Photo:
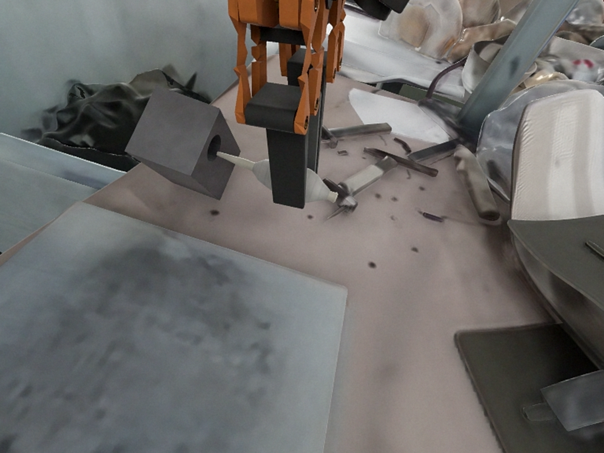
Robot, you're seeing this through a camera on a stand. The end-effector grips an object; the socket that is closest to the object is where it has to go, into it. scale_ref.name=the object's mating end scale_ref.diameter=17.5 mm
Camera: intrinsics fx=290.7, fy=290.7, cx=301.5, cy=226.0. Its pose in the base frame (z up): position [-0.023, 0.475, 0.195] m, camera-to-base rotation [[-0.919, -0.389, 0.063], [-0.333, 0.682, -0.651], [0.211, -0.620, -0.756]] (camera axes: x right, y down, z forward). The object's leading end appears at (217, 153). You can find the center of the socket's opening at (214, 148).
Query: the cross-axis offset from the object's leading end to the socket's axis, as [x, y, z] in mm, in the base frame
[0.0, 0.0, 3.0]

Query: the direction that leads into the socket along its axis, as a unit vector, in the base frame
[1.00, 0.05, 0.00]

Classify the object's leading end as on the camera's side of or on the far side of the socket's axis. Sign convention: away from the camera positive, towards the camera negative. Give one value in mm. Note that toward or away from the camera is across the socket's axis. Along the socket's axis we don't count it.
2.0

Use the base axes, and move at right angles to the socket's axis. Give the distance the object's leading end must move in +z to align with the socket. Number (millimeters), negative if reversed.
3.0
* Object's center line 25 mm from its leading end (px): (250, 165)
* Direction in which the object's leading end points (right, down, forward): [-0.93, -0.35, 0.02]
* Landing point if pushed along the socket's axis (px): (214, 152)
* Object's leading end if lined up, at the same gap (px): (217, 149)
